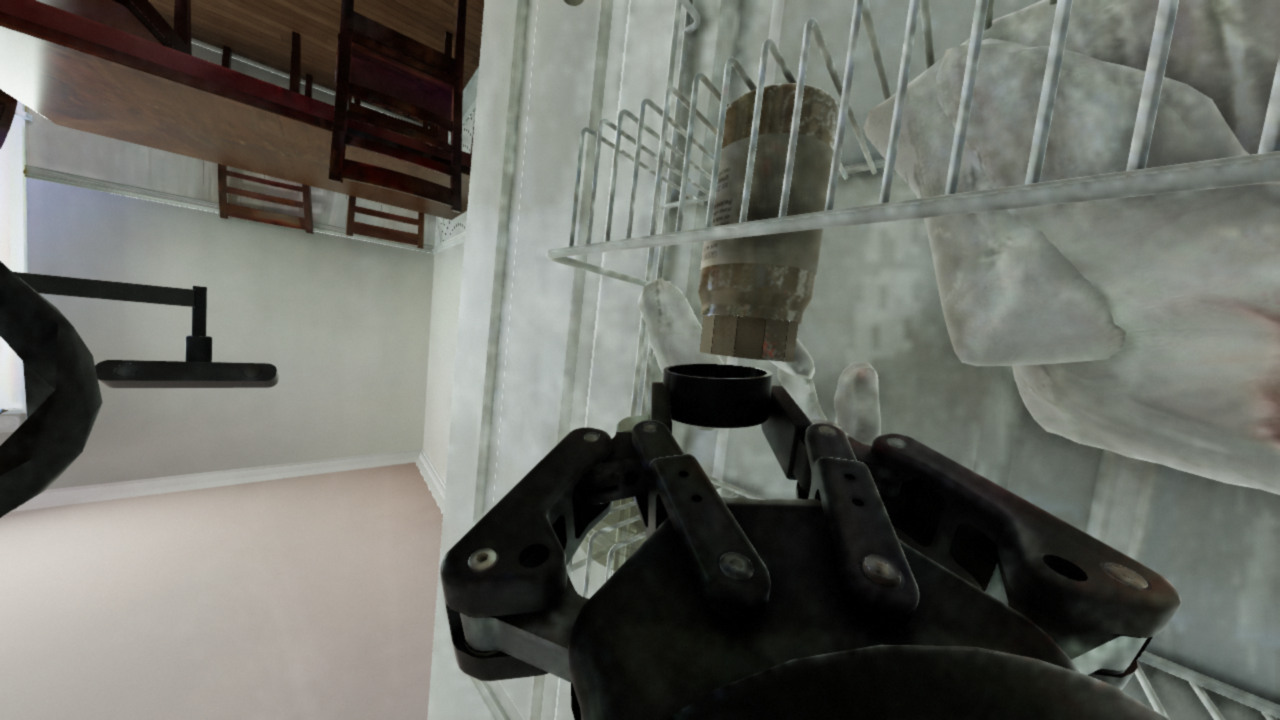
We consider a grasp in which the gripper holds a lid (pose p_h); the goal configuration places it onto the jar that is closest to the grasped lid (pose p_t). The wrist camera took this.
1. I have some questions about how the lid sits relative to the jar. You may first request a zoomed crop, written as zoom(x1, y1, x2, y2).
zoom(580, 240, 860, 520)
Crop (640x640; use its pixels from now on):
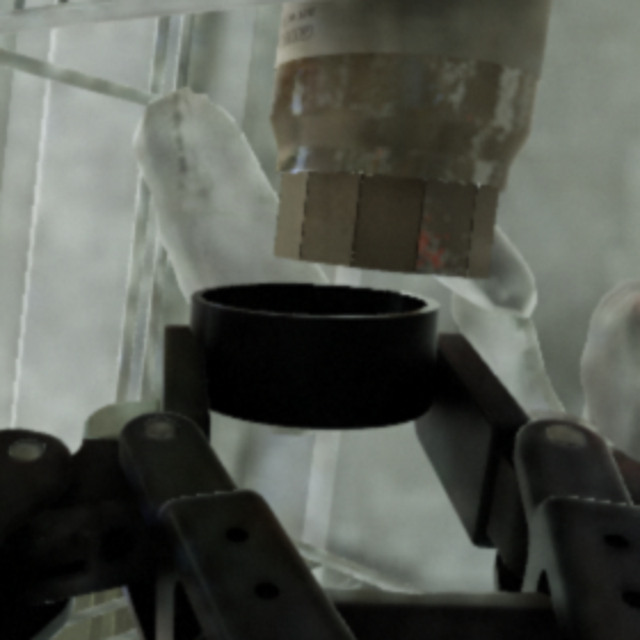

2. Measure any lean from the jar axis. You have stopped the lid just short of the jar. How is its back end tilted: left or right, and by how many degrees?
Right, 4°

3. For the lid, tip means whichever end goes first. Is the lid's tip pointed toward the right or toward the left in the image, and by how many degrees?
Toward the left, 4°

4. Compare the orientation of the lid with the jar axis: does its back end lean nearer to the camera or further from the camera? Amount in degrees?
Further, 4°

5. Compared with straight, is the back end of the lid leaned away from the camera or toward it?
Away from the camera

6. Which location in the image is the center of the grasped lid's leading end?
(311, 297)

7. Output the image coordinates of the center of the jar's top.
(376, 267)

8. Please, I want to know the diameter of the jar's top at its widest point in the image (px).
213 px

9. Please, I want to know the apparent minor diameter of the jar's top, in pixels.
9 px

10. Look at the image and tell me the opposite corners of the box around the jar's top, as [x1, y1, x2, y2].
[274, 255, 486, 280]

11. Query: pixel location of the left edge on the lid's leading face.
(191, 292)

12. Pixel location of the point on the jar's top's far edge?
(374, 263)

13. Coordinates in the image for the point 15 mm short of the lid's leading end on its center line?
(308, 377)

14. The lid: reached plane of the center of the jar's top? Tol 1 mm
No

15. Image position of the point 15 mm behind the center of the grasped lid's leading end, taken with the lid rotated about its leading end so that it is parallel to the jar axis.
(302, 377)

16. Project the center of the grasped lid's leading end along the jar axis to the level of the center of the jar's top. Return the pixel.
(315, 261)
